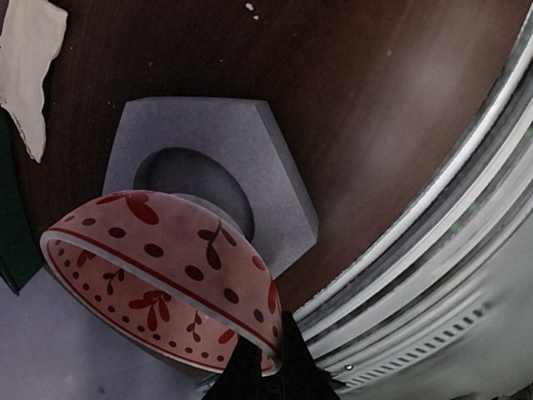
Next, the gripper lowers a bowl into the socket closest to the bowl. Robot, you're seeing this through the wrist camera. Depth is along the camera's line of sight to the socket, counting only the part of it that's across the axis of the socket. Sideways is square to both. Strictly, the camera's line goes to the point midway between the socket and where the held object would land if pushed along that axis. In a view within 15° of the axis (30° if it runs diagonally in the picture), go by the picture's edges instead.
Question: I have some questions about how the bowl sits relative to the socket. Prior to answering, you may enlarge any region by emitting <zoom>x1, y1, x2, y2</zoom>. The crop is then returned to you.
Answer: <zoom>100, 70, 430, 400</zoom>
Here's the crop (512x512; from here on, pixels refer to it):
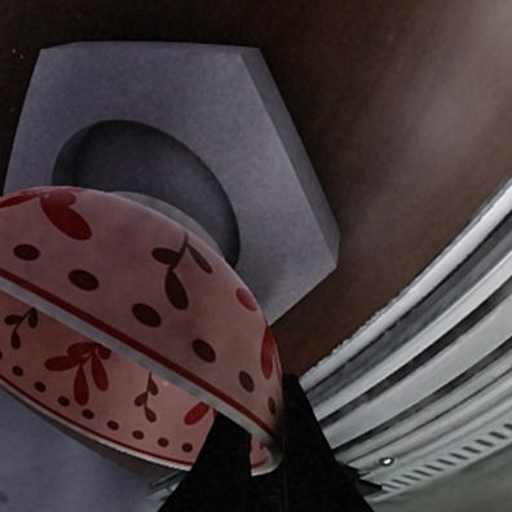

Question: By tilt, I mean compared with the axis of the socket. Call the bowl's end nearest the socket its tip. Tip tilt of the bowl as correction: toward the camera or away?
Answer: As correction, the tip should be tilted 8.2° away from the camera.

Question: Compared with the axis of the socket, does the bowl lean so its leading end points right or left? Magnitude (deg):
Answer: 8.2° left

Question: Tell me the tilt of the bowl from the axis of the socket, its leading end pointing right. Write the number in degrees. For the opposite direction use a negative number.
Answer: -8.2

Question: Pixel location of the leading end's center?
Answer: (150, 255)

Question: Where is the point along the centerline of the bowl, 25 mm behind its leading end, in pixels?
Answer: (119, 313)

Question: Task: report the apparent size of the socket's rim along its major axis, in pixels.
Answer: 216

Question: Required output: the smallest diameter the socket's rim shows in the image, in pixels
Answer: 158

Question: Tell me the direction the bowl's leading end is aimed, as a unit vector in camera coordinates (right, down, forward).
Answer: [0.22, -0.62, 0.75]

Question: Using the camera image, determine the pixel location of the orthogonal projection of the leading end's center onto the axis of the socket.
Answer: (124, 237)

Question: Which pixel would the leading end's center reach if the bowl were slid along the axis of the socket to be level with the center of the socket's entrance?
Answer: (159, 244)
